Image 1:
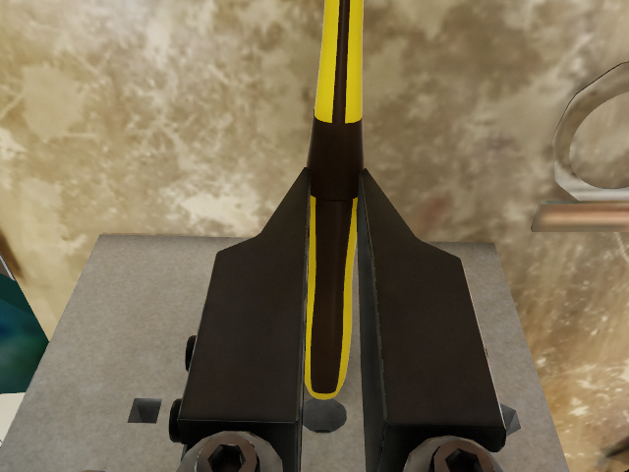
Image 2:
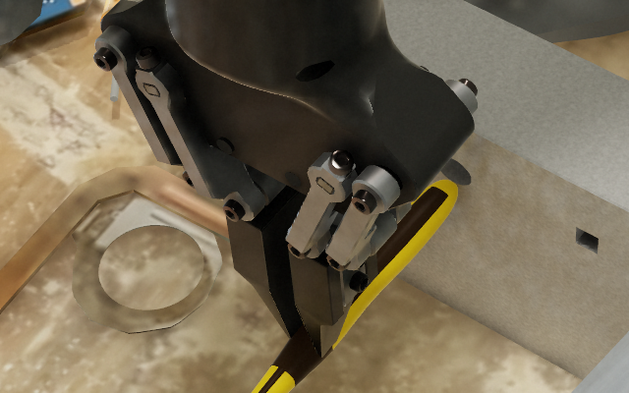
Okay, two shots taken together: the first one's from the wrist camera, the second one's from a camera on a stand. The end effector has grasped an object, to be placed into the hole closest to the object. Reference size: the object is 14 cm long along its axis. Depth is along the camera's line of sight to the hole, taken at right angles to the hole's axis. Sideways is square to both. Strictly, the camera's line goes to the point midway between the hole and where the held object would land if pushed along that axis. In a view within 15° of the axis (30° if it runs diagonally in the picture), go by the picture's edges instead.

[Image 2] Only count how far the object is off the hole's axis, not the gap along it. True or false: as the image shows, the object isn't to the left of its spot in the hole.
True
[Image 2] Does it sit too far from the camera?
Yes.
